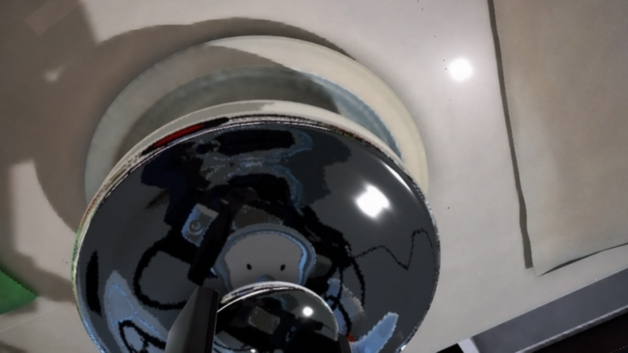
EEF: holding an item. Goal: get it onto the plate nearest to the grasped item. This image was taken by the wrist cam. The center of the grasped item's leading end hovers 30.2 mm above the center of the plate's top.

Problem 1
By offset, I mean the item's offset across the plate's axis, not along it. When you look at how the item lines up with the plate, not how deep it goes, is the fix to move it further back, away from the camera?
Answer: No

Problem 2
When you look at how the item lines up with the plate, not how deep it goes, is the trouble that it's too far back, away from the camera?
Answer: Yes

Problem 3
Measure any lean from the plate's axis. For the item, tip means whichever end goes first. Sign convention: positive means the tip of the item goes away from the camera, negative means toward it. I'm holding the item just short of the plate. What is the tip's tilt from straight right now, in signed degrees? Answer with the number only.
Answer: 6

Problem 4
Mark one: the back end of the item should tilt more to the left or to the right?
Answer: left

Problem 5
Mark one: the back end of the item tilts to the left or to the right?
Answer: right
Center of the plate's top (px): (261, 213)
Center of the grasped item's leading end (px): (264, 264)
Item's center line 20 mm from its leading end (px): (266, 299)
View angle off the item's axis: 37 degrees
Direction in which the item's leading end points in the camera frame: [-0.11, -0.38, 0.92]
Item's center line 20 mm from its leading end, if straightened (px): (264, 304)
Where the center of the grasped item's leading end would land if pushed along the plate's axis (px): (264, 217)
